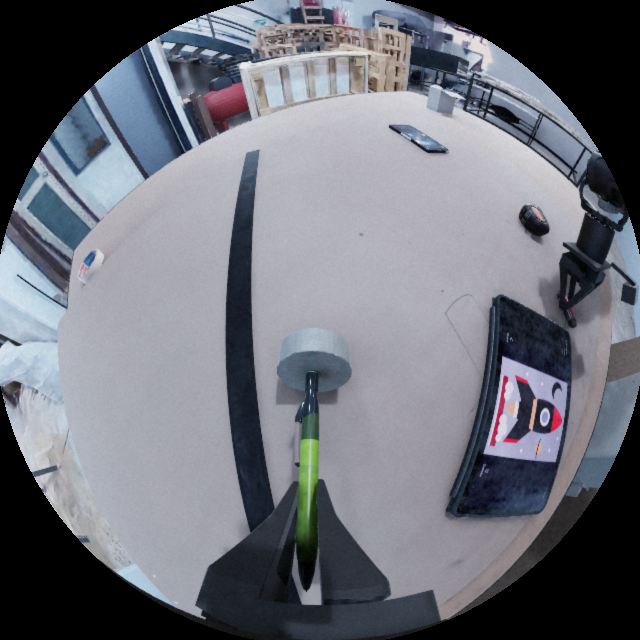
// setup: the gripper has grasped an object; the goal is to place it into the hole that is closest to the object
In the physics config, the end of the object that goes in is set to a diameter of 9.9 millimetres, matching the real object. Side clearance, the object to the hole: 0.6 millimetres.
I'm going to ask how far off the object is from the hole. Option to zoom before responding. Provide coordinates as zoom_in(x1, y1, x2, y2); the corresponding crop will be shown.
zoom_in(280, 330, 380, 430)
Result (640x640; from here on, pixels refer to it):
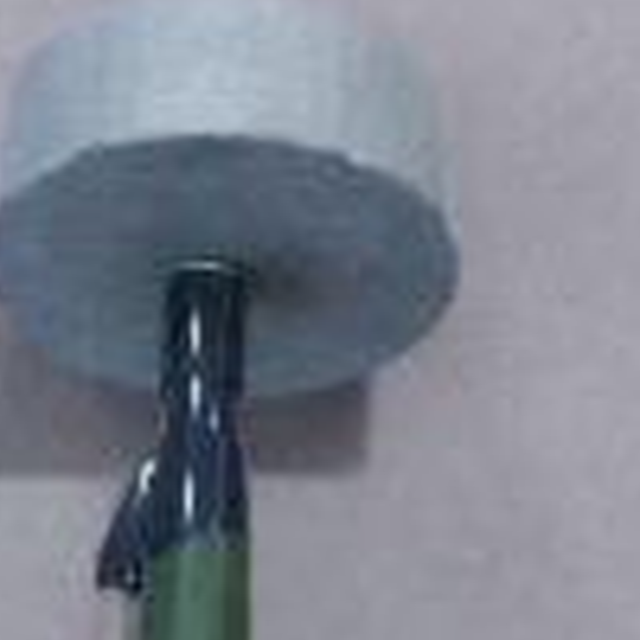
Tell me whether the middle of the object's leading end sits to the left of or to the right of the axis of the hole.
Left
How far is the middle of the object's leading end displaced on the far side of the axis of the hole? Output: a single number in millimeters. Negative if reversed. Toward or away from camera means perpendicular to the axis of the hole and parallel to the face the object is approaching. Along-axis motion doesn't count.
-2
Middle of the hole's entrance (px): [219, 285]
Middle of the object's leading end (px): [206, 275]
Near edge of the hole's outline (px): [220, 258]
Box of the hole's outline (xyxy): [171, 258, 266, 310]
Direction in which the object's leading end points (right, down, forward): [0.01, -0.69, 0.72]
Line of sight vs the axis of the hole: 56°
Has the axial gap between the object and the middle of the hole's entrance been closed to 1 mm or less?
Yes
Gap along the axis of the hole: 0 mm
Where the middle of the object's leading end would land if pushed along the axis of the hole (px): [206, 274]
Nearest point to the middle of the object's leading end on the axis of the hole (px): [219, 285]
